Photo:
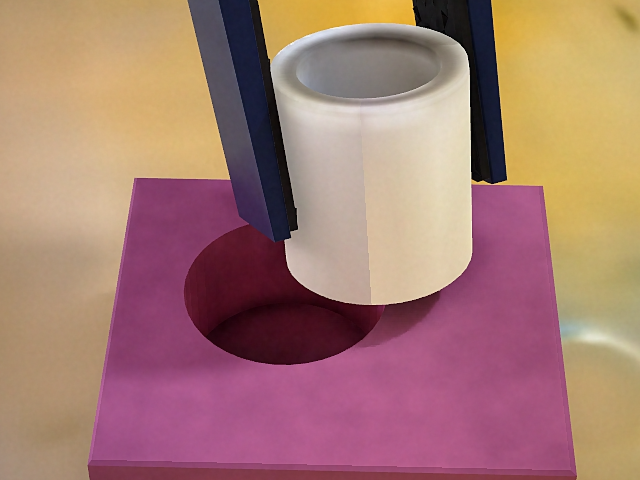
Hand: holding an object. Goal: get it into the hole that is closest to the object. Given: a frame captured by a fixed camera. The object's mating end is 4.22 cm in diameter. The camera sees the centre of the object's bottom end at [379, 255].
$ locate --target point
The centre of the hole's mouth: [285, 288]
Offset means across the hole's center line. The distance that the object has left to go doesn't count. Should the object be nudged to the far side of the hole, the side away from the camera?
No

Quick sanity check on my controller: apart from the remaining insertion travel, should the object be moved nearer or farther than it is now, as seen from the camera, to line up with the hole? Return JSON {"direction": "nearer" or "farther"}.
{"direction": "nearer"}

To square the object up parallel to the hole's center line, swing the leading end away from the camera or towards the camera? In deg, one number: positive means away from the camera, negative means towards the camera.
12

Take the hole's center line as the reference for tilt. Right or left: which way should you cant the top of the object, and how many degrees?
Right, 4 degrees

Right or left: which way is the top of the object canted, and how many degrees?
Left, 4 degrees
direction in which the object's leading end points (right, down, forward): [0.07, 0.85, 0.52]
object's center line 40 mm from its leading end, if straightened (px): [385, 118]
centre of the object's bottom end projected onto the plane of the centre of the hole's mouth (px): [378, 269]
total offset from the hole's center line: 22 mm
